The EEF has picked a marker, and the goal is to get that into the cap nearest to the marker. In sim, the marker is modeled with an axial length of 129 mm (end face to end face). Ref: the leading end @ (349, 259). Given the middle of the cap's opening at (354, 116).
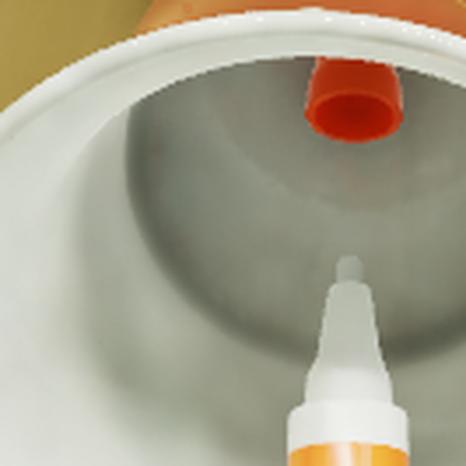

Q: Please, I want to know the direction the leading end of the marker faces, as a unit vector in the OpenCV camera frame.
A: [-0.01, -0.92, 0.40]
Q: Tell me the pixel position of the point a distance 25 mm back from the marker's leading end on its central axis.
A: (348, 419)
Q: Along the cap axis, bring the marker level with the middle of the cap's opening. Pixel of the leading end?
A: (352, 125)
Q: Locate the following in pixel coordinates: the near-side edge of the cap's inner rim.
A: (354, 93)
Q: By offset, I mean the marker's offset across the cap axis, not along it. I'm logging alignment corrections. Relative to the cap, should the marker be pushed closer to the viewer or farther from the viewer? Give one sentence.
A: It should be pushed closer to the viewer.
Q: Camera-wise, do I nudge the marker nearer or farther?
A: nearer
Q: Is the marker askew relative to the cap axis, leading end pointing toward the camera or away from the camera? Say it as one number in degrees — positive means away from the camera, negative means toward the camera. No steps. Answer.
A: 2
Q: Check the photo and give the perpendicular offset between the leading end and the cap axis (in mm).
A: 2.4 mm
